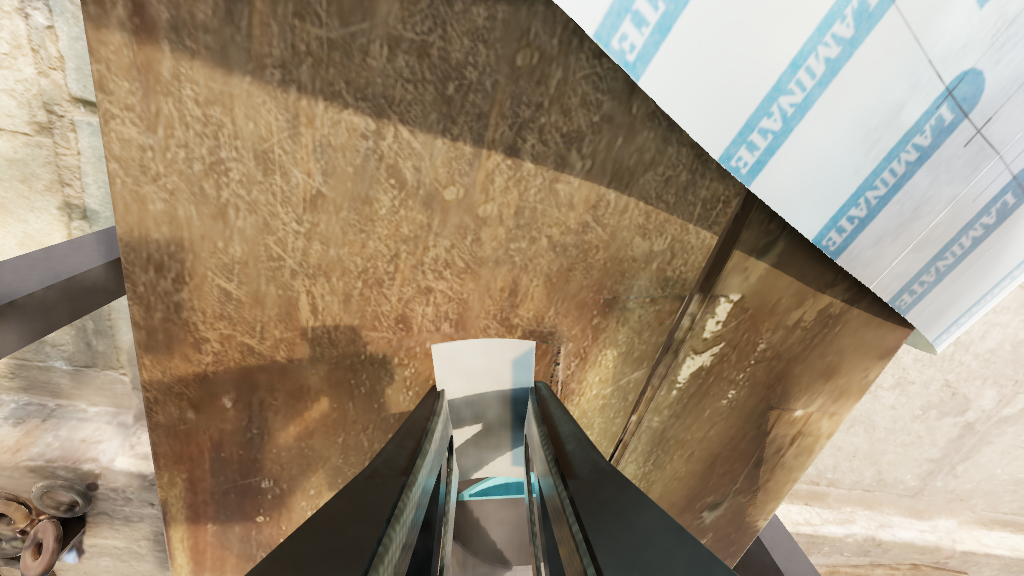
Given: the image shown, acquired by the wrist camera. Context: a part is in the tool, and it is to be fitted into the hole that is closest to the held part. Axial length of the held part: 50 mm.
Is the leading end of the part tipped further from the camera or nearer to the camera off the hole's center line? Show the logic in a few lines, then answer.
Leading end at (489, 478)
50 mm back along its center line: (483, 341)
If it were straight, that would be at (484, 326)
The difference has a component of 13.2 px nearer to the camera
At about 2.36 px/mm, that's 13.2 / 2.36 = 5.6 mm
Its tail end leans asin(5.6 / 50) = 6° that way, so its leading end points further from the camera
So: Further

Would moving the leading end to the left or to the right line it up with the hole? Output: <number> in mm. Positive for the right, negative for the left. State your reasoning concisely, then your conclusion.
Leading end at (489, 478), hole at (517, 483)
Gap along the axis ≈ 3.2 mm
Pushed straight in, it lands at (490, 486)
Its miss has a component of 26.9 px to the left
Scale that way ≈ 3.45 px/mm
Offset = 26.9 / 3.45 = 7.8 mm
So: 7.8

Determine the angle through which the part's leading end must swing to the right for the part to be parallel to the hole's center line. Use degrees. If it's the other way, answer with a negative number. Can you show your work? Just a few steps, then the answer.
Leading end at (489, 478)
50 mm back along its center line: (483, 341)
If it were straight, that would be at (484, 326)
The difference has a component of 0.0 px to the left
At about 4.47 px/mm, that's 0.0 / 4.47 = 0.0 mm
Its tail end leans asin(0.0 / 50) = 0° that way
So: 0

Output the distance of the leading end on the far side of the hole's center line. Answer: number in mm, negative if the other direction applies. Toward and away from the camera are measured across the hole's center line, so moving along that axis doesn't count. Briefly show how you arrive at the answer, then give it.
Leading end at (489, 478), hole at (517, 483)
Gap along the axis ≈ 3.2 mm
Pushed straight in, it lands at (490, 486)
Its miss has a component of 1.8 px nearer to the camera
Scale that way ≈ 3.05 px/mm
Offset = 1.8 / 3.05 = 0.6 mm
So: -0.6
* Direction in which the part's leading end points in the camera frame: [0.00, 0.86, 0.52]
